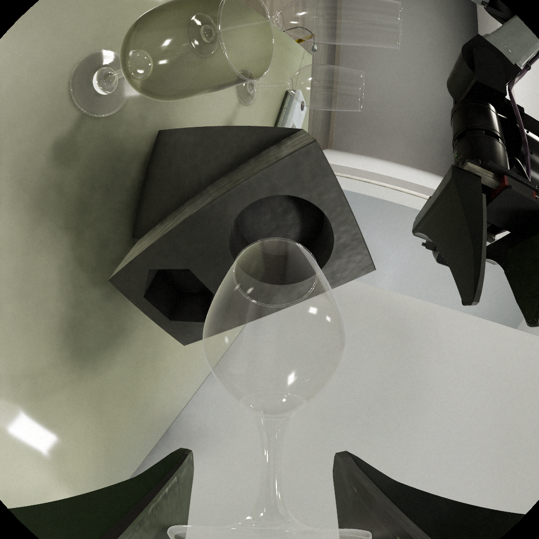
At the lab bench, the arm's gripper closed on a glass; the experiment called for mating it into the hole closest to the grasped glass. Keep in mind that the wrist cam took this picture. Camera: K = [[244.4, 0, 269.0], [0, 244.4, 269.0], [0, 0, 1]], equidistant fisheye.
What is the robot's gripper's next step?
Move the glass 3 mm to the right and 13 mm nearer to the camera. Then push it straight in.
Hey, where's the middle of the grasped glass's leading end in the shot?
(275, 275)
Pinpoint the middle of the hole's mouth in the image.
(281, 245)
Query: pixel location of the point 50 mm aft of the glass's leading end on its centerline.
(274, 355)
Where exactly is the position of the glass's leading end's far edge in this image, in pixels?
(276, 306)
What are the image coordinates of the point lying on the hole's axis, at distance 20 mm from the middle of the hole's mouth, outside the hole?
(282, 268)
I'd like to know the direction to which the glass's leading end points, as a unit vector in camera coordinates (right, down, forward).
[0.03, -0.58, 0.81]
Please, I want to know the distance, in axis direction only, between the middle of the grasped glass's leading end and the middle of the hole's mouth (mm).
9 mm
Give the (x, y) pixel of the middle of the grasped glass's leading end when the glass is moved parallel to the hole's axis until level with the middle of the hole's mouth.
(275, 264)
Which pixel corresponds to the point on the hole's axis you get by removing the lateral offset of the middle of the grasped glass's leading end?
(281, 254)
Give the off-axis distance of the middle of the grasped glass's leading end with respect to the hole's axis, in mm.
13 mm
